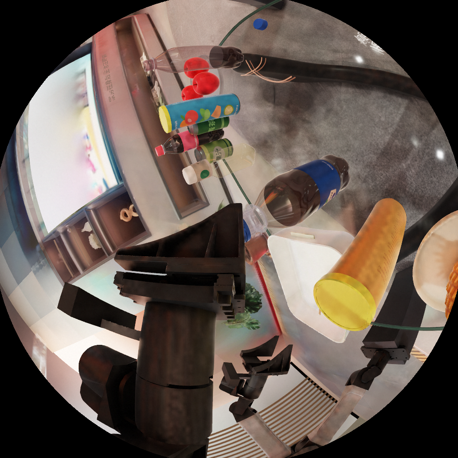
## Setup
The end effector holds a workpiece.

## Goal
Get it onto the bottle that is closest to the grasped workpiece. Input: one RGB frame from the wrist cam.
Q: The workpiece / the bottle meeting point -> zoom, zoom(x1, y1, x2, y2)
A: zoom(200, 190, 300, 290)
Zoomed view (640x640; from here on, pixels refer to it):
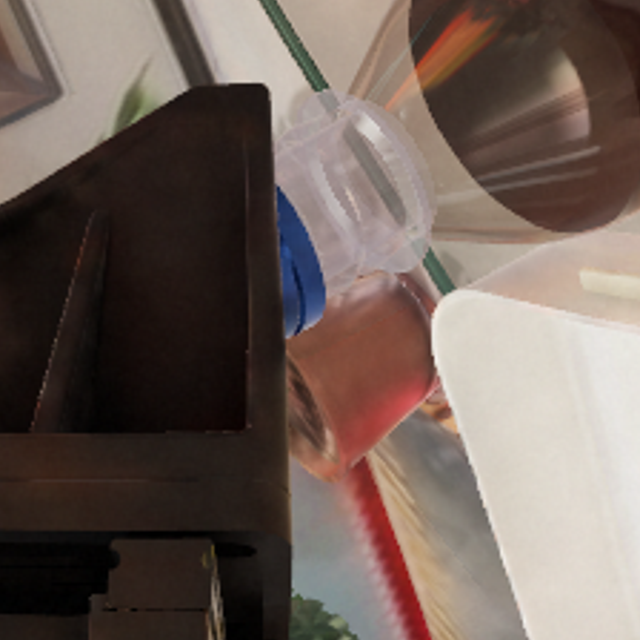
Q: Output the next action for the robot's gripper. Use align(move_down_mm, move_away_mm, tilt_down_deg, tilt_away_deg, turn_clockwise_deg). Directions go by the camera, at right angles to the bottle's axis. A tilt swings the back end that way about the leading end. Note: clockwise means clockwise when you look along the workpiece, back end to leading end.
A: align(0.1, 0.2, 1, 0, 0)
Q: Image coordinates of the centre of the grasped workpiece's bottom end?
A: (264, 238)
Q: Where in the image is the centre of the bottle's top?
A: (275, 232)
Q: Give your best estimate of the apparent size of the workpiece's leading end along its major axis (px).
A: 196
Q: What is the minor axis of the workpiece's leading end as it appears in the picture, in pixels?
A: 74
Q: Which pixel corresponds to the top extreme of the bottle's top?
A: (234, 162)
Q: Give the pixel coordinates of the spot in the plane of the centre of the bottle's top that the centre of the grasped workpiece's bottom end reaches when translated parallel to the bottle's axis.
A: (275, 232)
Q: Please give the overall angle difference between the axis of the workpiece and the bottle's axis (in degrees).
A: 1
